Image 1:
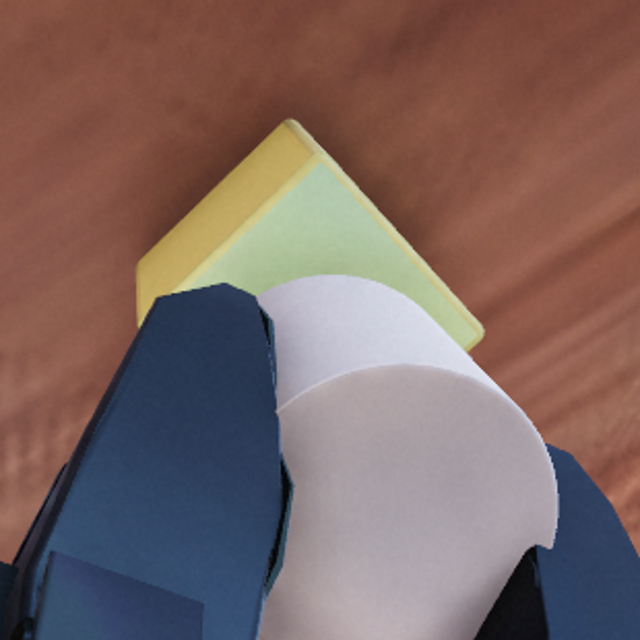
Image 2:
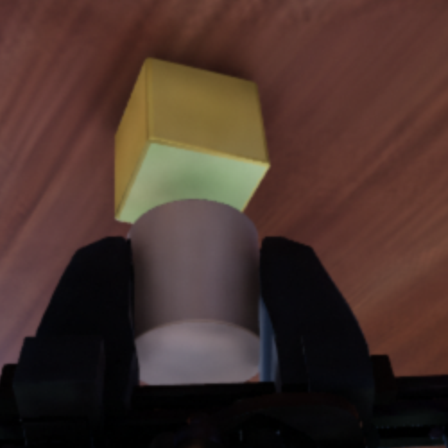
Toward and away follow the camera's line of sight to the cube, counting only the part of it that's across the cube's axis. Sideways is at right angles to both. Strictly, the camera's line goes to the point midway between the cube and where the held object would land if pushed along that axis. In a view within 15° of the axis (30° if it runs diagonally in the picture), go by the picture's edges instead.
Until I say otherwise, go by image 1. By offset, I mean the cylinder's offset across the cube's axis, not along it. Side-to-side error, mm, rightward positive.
-2.6 mm
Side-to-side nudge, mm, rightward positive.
2.6 mm
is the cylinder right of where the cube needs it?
no
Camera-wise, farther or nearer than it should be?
Farther
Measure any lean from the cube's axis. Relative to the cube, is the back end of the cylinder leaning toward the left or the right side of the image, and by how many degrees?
Toward the right side, 2 degrees
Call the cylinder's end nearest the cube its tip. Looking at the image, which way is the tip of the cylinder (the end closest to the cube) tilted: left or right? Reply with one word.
left
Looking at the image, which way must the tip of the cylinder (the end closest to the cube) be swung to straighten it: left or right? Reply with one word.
right
